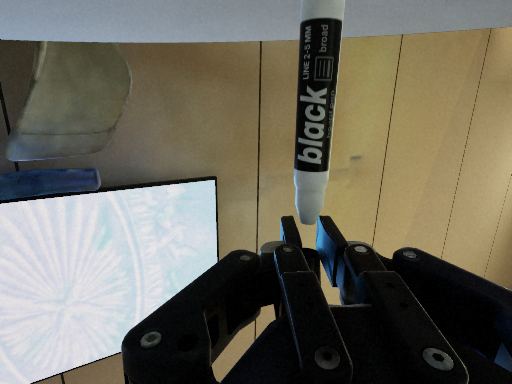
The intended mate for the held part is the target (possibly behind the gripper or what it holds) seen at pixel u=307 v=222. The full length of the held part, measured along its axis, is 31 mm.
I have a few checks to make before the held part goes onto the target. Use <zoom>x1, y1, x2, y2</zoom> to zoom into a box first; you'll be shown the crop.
<zoom>260, 200, 360, 300</zoom>
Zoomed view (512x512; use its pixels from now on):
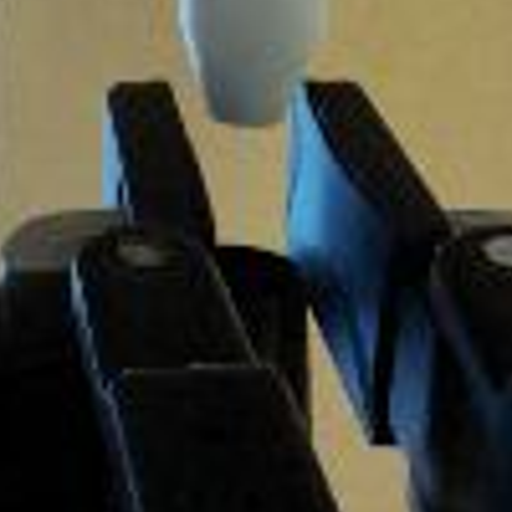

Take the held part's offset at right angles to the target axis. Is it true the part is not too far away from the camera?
No

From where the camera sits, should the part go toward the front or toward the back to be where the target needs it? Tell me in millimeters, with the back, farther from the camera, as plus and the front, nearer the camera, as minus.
-3 mm

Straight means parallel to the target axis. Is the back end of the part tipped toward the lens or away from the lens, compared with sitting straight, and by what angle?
Toward the lens, 5°

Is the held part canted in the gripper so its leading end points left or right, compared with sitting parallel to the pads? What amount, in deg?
Unclear from this view: probably between 13° left and 21° right. A closer look or another angle would help.

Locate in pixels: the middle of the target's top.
[245, 112]

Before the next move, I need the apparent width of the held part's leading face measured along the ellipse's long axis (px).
147 px

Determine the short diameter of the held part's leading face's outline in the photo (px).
56 px

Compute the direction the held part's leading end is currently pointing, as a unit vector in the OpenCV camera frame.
[0.02, -0.98, -0.19]

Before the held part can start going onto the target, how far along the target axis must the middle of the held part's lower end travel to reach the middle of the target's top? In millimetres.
19 mm

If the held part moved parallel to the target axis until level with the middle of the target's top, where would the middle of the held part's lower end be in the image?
[246, 103]
